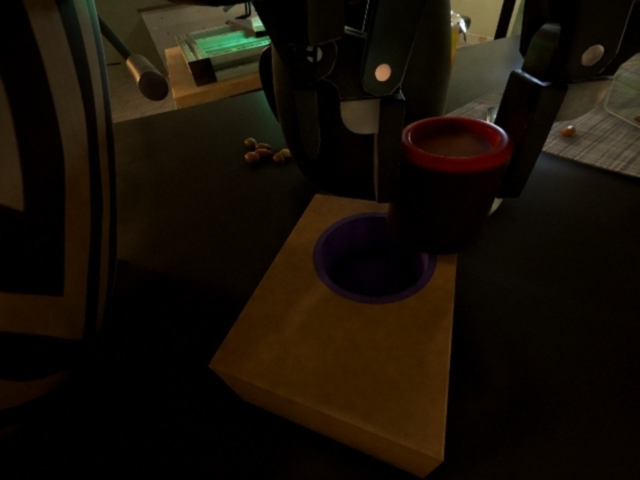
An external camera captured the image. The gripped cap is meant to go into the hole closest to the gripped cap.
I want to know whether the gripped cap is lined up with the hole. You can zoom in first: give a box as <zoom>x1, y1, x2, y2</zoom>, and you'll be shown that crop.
<zoom>250, 60, 640, 450</zoom>
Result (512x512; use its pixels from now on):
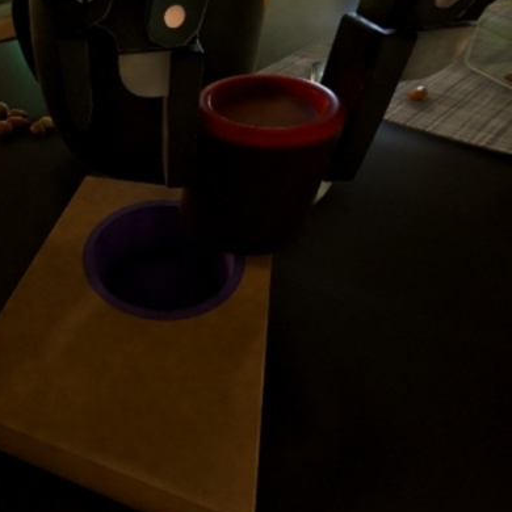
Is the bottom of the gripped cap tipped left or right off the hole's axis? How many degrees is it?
left, 1°
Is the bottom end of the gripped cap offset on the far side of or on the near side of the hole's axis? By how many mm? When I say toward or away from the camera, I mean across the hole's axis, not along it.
far side, 21 mm
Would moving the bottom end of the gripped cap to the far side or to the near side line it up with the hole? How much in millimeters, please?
near side, 21 mm
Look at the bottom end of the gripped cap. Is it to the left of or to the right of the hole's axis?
right
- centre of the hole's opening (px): [161, 251]
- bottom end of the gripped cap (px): [239, 213]
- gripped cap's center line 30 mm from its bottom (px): [257, 130]
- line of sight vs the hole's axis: 43°
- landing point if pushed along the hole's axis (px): [238, 214]
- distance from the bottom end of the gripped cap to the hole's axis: 30 mm
